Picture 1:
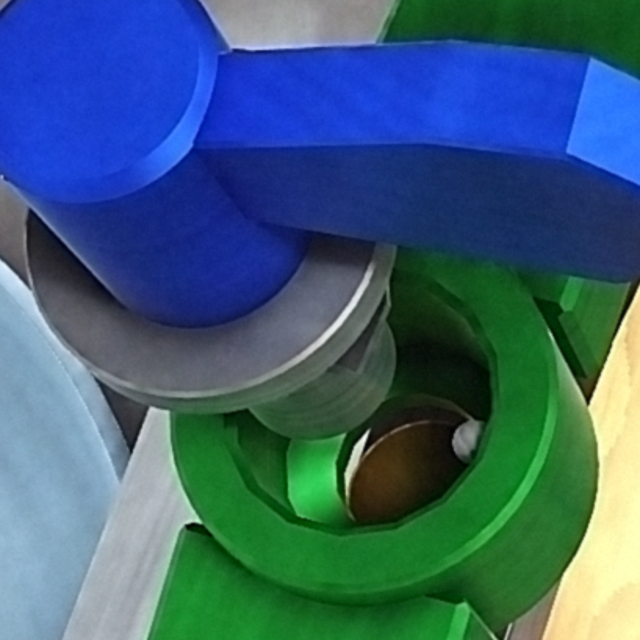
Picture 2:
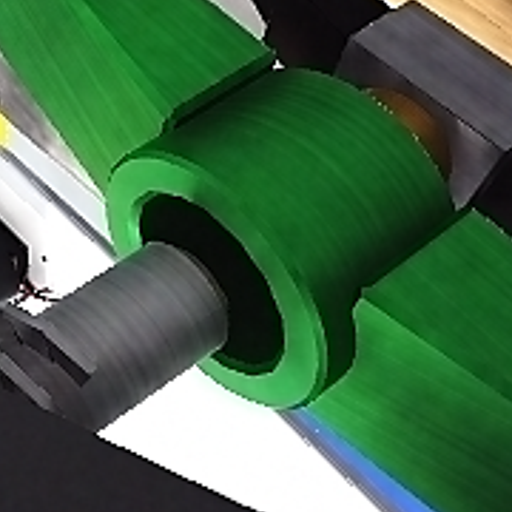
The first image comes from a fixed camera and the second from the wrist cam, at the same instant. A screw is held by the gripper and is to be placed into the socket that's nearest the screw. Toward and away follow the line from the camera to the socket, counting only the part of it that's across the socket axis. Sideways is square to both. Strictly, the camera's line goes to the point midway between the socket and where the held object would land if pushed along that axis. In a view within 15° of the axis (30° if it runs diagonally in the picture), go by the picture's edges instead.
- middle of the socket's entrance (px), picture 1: [361, 399]
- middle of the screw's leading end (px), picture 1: [322, 369]
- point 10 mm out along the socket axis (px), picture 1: [326, 353]
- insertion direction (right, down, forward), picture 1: [0.15, 0.30, 0.94]
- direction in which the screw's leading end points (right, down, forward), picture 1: [0.14, 0.28, 0.95]
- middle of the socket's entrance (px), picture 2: [200, 283]
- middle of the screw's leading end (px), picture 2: [193, 287]
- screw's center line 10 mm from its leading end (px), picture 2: [115, 339]
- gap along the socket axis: 2.5 mm
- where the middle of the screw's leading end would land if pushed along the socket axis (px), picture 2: [212, 274]
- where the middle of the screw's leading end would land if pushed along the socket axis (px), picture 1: [330, 380]
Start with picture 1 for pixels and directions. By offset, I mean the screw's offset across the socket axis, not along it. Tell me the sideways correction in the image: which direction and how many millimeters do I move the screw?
Right, 2.4 mm
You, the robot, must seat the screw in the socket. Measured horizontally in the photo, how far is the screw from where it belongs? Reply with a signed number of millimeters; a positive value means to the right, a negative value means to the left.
-2.4 mm
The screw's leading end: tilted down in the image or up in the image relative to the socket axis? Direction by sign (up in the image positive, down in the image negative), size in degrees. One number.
1
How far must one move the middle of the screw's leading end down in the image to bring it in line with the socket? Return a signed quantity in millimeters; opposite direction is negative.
1.6
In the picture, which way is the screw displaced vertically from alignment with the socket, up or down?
Up
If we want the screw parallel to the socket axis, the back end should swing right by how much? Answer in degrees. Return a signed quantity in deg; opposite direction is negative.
-1
